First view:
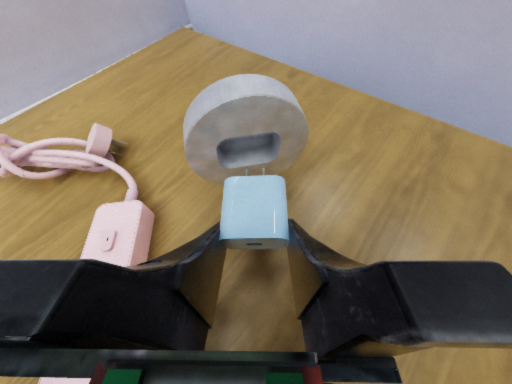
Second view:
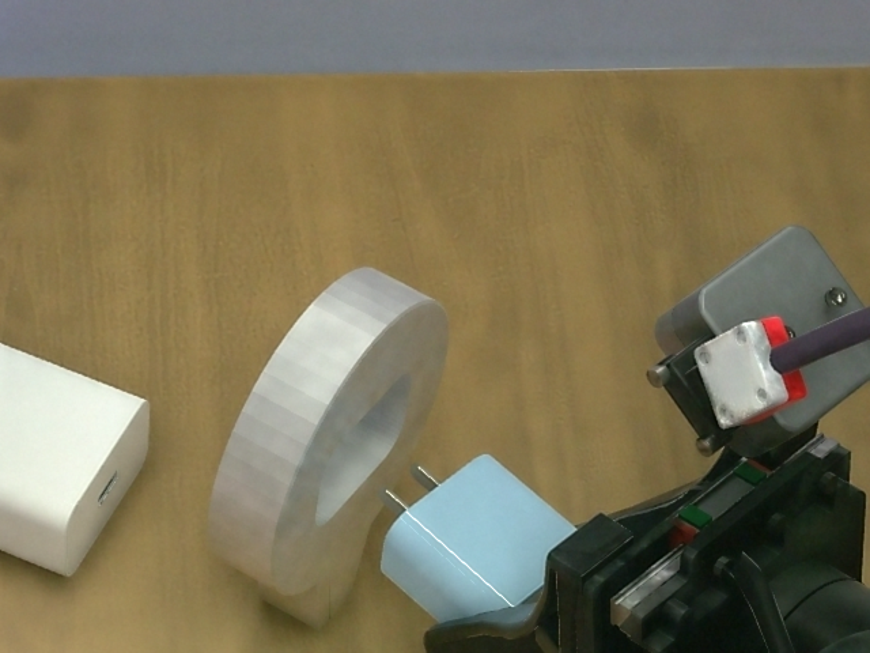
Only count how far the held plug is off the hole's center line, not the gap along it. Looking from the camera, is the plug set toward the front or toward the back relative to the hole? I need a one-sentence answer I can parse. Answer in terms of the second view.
It is set toward the back.

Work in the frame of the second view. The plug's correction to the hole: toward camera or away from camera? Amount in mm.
Toward camera, 7.2 mm.

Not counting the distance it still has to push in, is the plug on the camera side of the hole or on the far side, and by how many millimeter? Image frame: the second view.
On the far side, 7.2 mm.

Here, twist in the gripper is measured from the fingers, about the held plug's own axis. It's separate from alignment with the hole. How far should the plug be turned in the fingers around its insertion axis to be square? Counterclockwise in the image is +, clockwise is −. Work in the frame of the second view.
-2°

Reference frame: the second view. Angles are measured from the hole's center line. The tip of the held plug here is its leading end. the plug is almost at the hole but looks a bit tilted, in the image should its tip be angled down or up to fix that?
its tip should be angled down.

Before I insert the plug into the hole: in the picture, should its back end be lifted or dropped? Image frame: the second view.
Lifted

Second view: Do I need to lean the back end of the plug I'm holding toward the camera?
No.

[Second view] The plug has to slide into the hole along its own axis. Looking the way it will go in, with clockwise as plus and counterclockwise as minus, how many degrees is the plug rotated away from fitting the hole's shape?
-6°

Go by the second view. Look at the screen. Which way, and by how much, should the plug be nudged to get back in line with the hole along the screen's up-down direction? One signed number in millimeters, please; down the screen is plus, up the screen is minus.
-3.0 mm

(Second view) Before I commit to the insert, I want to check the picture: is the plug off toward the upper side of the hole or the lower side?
It's off toward the lower side in the picture.
